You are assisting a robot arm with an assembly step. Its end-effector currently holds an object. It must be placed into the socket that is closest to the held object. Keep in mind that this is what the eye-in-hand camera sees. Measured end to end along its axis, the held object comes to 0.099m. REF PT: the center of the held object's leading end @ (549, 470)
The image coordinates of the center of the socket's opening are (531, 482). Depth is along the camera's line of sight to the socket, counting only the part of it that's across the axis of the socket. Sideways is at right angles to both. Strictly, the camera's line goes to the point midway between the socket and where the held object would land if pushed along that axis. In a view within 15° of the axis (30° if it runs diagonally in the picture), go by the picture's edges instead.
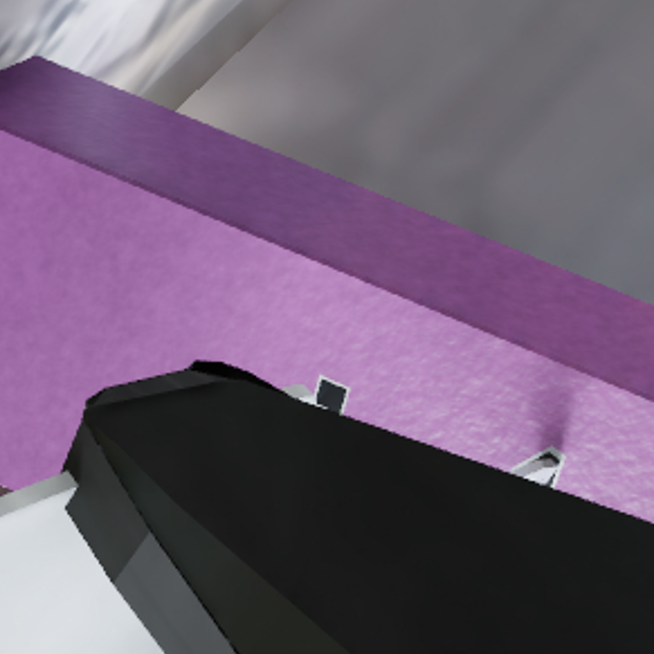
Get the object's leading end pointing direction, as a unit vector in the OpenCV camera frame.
[0.45, -0.06, 0.89]
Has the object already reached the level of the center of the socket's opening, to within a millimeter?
yes
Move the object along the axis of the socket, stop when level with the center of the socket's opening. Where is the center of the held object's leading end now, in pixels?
(550, 468)
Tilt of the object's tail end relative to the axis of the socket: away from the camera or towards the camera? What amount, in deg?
2° towards
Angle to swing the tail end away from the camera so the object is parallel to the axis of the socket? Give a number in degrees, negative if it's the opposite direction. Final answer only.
2
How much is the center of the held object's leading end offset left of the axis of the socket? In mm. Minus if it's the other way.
-0.6
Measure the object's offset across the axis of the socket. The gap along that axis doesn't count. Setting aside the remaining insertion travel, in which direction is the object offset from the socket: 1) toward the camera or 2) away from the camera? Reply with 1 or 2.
1
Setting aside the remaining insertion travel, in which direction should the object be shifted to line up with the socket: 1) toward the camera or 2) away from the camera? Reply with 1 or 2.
2
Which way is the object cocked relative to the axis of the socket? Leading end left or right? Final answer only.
right
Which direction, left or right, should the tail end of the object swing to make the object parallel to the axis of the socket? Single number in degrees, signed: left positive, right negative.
-12
